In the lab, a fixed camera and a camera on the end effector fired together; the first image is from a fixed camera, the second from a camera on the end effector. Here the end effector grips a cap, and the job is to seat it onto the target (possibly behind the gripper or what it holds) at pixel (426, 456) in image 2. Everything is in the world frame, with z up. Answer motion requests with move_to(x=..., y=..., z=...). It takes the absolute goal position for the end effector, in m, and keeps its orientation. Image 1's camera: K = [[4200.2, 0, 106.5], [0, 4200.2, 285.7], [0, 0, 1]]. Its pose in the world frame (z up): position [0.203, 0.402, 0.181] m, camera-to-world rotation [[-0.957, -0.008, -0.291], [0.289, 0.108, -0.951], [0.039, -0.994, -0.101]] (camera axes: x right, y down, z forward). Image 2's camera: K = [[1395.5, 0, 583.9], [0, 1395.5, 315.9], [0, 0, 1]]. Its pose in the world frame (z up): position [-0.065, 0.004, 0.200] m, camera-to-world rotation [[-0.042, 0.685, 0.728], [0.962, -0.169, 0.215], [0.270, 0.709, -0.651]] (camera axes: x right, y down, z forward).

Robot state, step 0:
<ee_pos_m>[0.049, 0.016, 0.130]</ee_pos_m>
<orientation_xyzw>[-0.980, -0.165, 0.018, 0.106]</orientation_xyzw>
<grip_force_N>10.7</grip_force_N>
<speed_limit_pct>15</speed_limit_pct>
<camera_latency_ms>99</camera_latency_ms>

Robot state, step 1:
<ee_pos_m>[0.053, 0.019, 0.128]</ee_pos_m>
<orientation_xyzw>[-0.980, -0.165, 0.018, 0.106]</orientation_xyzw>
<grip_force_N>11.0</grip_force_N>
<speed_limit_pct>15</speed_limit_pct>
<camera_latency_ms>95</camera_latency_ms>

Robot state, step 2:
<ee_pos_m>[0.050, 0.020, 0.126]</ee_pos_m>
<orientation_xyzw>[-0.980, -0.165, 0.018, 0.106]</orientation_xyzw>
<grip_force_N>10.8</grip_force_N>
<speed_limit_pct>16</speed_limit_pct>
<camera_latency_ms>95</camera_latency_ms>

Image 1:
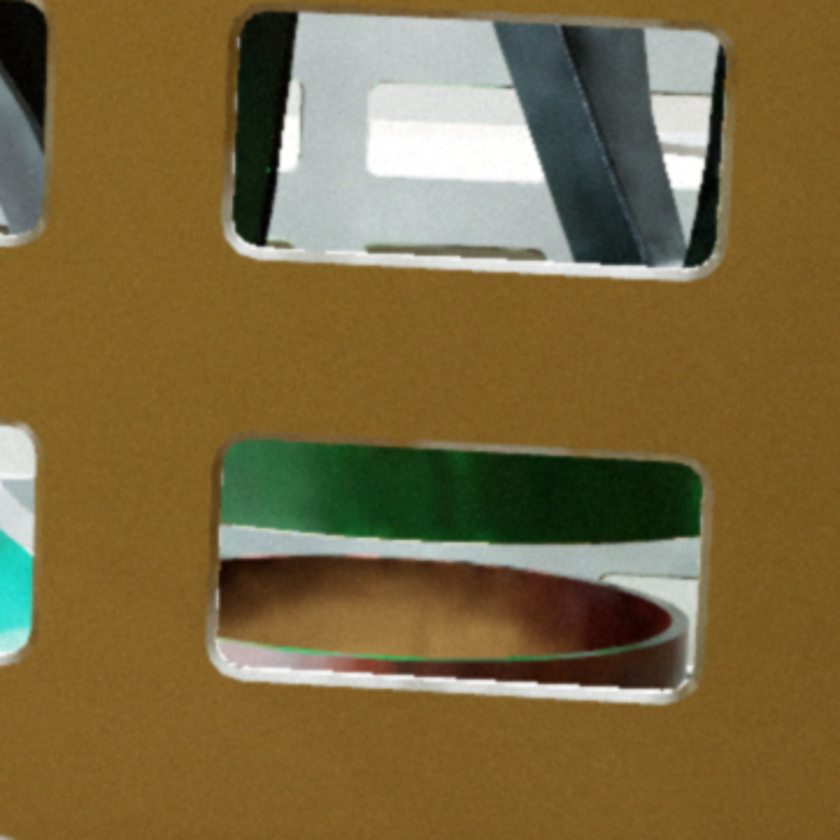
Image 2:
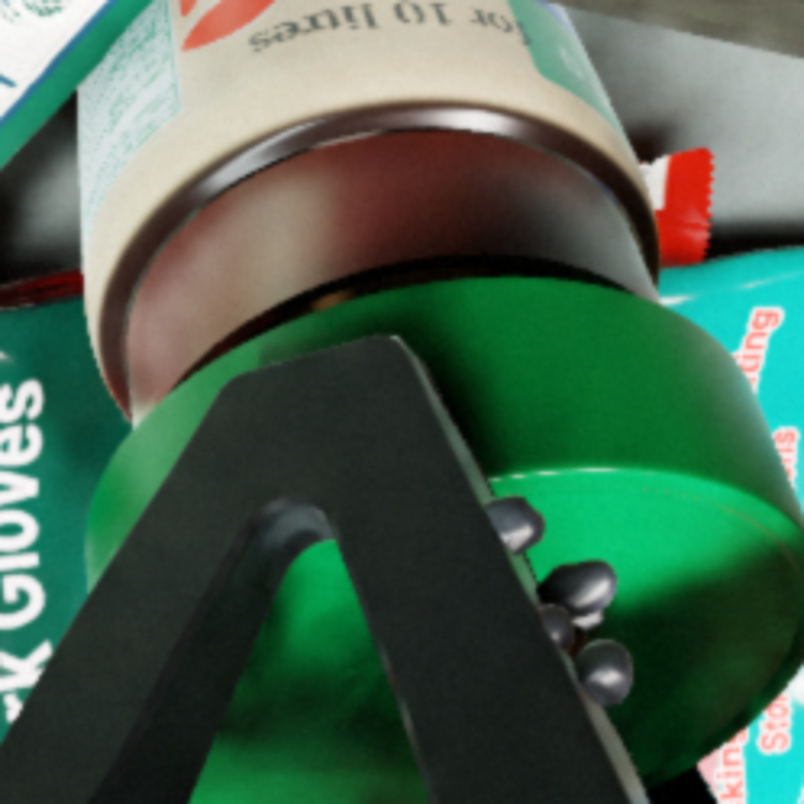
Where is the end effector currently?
[0.050, 0.020, 0.126]
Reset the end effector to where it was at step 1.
move_to(x=0.053, y=0.019, z=0.128)
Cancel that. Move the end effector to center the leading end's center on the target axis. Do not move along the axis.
move_to(x=0.053, y=0.020, z=0.126)
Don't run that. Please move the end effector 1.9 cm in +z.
move_to(x=0.050, y=0.020, z=0.145)
